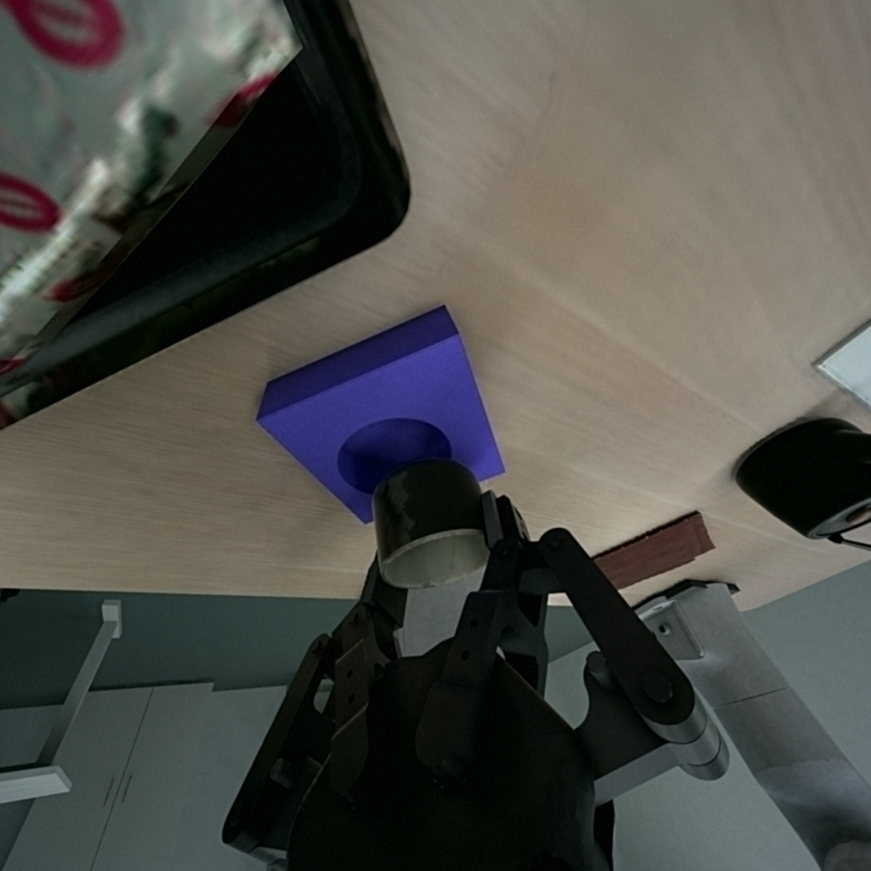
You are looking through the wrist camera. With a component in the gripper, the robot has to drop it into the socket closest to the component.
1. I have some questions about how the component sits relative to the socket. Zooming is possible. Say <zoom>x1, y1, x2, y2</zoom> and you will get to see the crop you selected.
<zoom>280, 290, 590, 600</zoom>
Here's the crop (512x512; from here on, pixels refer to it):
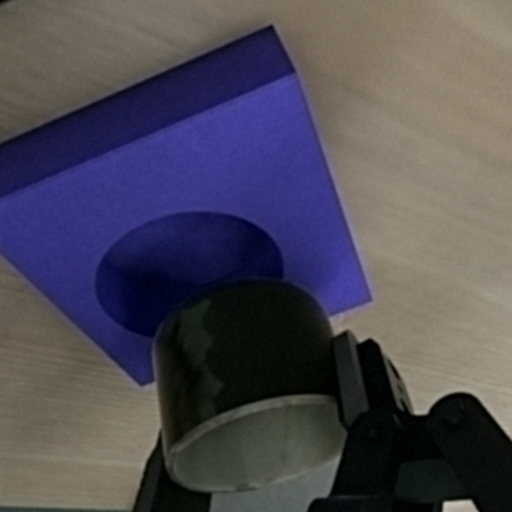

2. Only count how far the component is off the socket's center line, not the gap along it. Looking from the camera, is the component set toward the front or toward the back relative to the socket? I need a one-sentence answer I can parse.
It is set toward the back.

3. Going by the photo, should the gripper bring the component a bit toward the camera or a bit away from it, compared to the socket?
A bit toward the camera, 13.6 mm.

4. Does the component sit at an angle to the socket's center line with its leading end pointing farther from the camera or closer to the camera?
Closer

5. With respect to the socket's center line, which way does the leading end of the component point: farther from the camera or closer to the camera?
Closer

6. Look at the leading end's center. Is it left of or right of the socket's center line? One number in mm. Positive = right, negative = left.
+12.6

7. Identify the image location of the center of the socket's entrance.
[192, 282]

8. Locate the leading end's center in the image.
[238, 324]

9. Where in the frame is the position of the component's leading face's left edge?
[160, 340]

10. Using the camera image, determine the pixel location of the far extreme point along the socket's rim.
[203, 338]

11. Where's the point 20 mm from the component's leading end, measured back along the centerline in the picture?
[250, 377]

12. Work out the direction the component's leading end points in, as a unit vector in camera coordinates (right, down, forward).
[-0.21, -0.71, 0.67]

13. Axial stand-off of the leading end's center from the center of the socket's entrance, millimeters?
9.7 mm

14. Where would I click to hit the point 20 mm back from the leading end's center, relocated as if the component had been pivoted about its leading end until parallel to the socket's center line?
[248, 375]

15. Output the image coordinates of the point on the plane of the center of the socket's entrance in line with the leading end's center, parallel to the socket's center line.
[233, 302]
